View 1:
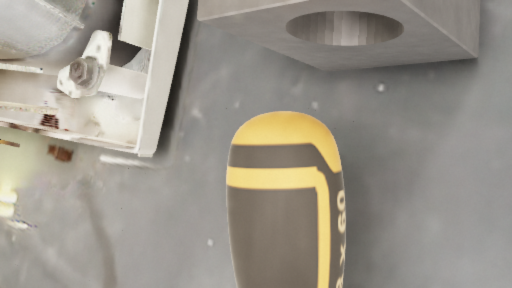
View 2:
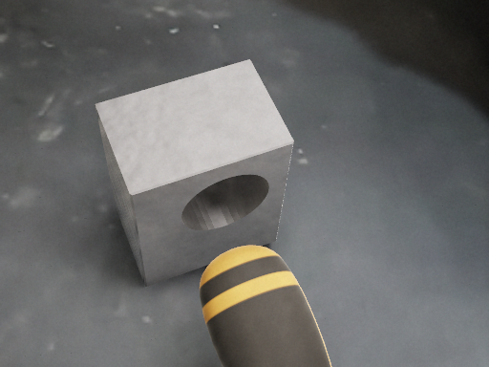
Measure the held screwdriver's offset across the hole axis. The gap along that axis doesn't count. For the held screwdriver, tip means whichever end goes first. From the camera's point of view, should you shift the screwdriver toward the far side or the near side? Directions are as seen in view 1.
The far side
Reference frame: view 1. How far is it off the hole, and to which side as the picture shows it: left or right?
16.1 mm to the left
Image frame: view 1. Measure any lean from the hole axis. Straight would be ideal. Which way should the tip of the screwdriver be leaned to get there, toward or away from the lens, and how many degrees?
Away from the lens, 8°
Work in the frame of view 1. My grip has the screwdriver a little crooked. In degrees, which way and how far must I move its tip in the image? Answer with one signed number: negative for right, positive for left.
-5°
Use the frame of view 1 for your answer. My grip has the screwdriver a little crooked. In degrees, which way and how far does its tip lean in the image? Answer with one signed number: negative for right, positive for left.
5°
